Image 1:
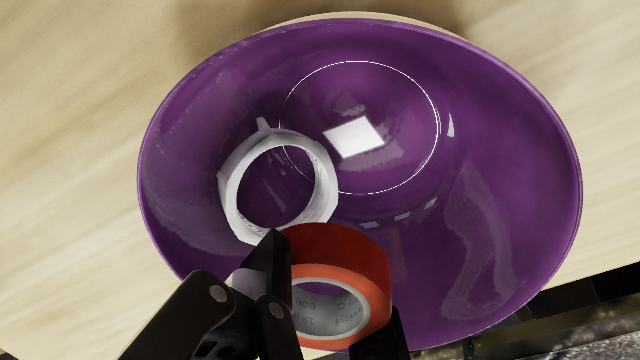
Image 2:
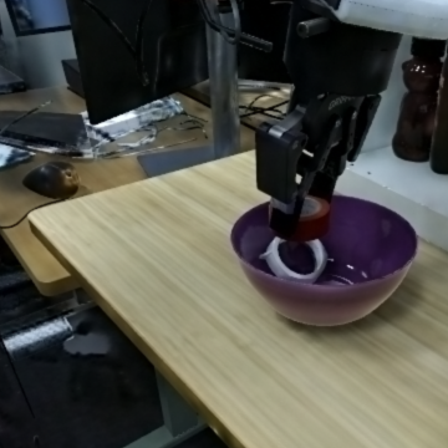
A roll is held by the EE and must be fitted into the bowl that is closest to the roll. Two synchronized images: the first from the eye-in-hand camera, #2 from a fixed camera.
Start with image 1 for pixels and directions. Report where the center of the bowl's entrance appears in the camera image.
x=350, y=230

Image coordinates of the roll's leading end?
x=323, y=268

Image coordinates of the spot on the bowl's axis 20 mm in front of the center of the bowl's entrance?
x=346, y=272

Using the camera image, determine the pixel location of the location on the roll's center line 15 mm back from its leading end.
x=320, y=300

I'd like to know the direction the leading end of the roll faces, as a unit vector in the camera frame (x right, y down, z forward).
[0.09, -0.63, 0.77]

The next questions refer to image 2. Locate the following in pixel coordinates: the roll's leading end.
x=299, y=226

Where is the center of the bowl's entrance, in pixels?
x=324, y=232

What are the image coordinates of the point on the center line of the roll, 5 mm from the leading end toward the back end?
x=299, y=221

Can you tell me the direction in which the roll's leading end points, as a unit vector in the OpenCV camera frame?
[-0.01, 0.87, 0.50]

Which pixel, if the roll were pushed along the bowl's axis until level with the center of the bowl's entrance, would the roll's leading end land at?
x=299, y=228

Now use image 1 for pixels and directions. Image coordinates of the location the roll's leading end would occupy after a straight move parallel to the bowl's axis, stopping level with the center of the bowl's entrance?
x=323, y=265

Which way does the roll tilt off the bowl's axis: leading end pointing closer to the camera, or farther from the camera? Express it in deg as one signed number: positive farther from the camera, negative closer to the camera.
-1

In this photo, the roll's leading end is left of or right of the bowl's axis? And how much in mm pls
left, 8 mm

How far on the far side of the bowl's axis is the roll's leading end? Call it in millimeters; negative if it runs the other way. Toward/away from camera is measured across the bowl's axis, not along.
+20
